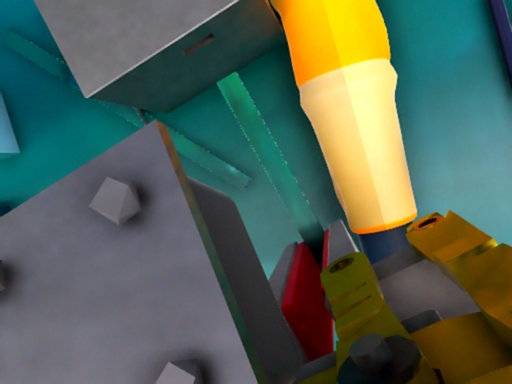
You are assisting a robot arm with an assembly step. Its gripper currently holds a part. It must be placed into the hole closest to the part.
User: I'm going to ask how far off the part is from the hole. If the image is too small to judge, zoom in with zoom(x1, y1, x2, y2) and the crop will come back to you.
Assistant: zoom(120, 0, 310, 190)
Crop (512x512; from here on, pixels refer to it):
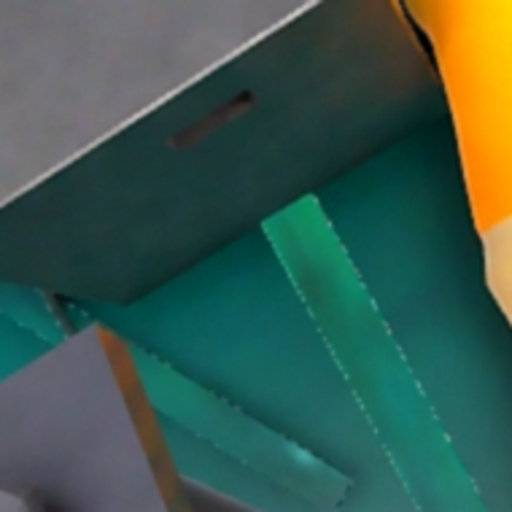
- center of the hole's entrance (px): [212, 121]
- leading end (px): [287, 208]
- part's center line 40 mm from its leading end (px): [431, 471]
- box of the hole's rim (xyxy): [162, 89, 261, 152]
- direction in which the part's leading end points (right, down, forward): [-0.48, -0.88, 0.02]
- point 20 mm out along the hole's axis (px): [282, 251]
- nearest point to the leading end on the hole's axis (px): [267, 223]
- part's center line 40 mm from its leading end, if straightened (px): [428, 473]
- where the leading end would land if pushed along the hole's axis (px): [231, 104]
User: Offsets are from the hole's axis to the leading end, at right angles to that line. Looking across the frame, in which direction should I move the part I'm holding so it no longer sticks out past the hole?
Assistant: To the left.
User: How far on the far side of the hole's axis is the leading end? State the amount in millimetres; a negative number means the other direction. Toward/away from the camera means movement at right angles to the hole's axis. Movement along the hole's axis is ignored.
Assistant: -2.1
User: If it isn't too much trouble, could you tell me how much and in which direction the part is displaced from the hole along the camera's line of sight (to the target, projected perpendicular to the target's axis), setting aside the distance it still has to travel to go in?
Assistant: 2.1 mm toward the camera
